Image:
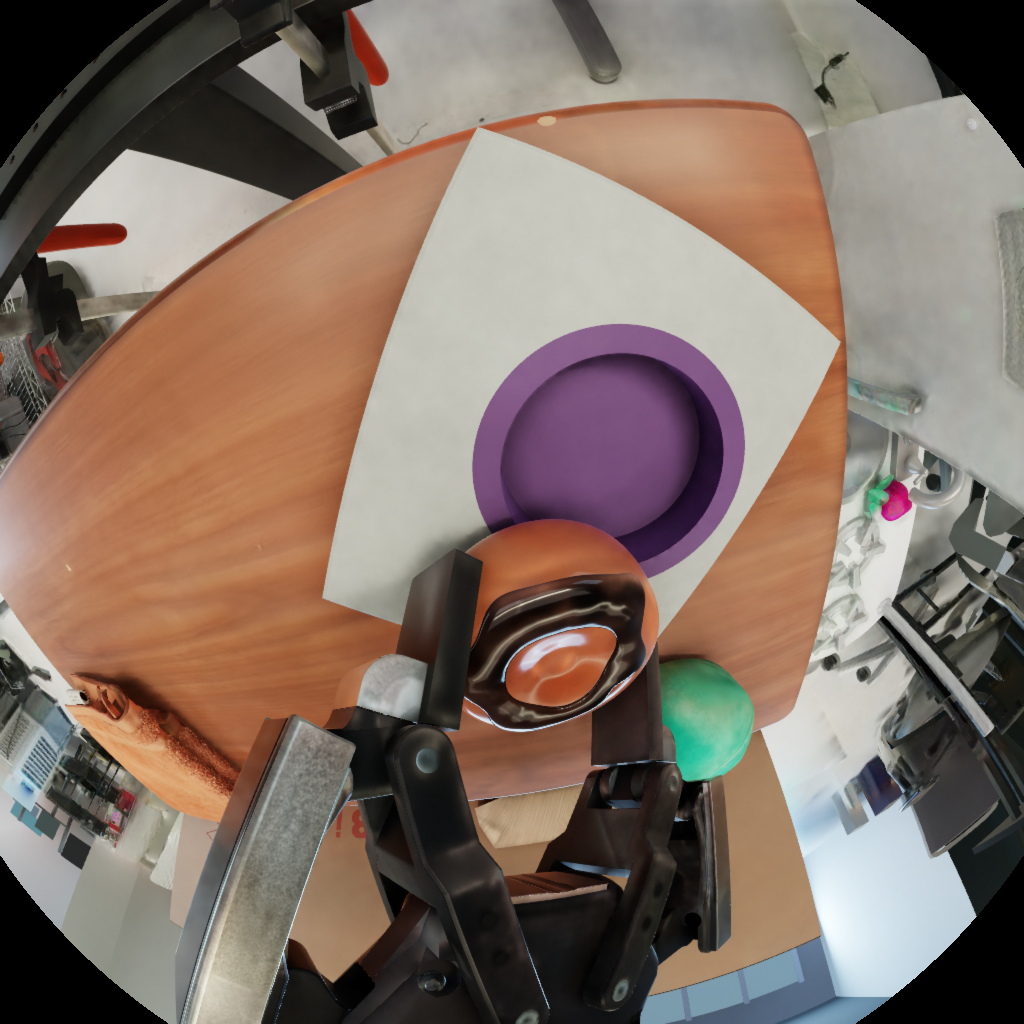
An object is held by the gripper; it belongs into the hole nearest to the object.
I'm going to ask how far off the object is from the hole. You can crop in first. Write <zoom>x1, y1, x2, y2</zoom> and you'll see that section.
<zoom>350, 260, 930, 840</zoom>
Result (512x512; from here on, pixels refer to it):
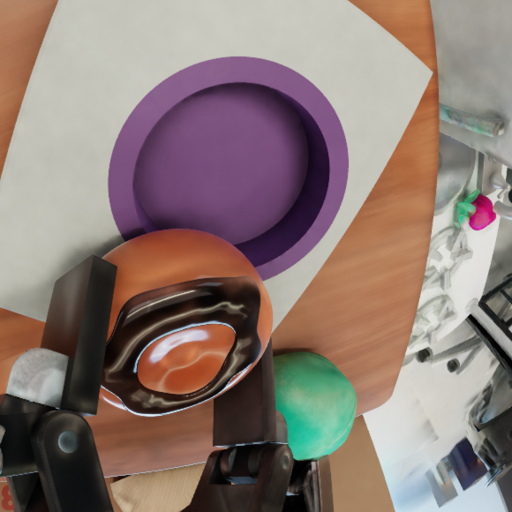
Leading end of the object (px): (162, 305)
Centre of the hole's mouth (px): (237, 187)
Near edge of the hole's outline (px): (211, 86)
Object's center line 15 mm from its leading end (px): (176, 337)
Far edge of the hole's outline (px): (254, 267)
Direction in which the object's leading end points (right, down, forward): [-0.23, -0.46, 0.86]
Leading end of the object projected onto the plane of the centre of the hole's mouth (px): (160, 290)
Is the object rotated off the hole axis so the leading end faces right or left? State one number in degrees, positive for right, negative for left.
-11.0
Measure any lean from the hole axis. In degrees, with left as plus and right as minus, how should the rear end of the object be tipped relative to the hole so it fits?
+11.0°
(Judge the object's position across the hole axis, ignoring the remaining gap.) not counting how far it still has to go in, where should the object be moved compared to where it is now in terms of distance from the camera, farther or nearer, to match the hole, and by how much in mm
nearer, 28.9 mm
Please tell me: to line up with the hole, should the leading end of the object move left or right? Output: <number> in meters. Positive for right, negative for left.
0.0328
